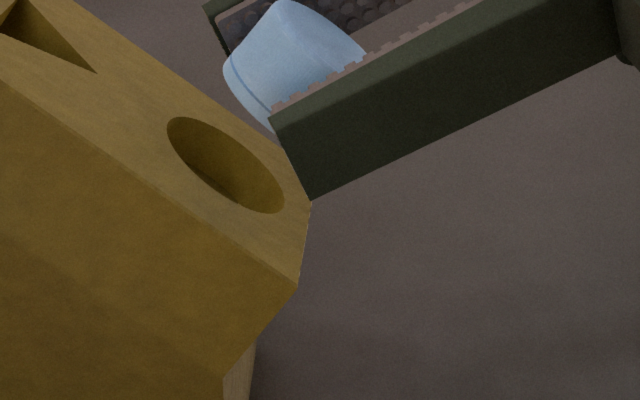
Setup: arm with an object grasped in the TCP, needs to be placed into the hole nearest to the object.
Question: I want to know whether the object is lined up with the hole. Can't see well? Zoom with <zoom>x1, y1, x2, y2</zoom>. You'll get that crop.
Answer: <zoom>90, 0, 430, 340</zoom>
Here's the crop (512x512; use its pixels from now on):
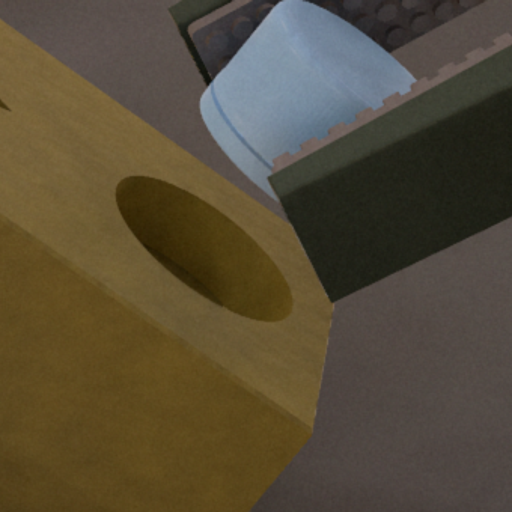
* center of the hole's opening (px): (205, 247)
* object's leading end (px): (286, 165)
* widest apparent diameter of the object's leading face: 219 px
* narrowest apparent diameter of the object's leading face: 68 px
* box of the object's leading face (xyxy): [198, 91, 372, 240]
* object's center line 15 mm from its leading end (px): (350, 87)
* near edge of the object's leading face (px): (264, 193)
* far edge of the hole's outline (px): (228, 218)
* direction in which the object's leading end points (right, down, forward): [-0.61, 0.71, 0.34]
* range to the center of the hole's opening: 32.0 cm
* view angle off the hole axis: 69°
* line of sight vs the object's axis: 72°
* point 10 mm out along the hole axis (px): (244, 197)
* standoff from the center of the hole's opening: 20 mm
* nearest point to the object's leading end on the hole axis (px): (282, 148)
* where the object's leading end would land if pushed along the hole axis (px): (208, 264)

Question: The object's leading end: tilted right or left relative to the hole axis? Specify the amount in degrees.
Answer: left, 1°

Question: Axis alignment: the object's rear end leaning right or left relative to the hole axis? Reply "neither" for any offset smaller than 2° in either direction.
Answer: neither

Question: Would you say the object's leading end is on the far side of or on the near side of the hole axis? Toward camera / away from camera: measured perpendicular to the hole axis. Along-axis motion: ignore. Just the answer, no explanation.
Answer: near side

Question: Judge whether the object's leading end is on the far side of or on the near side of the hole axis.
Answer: near side
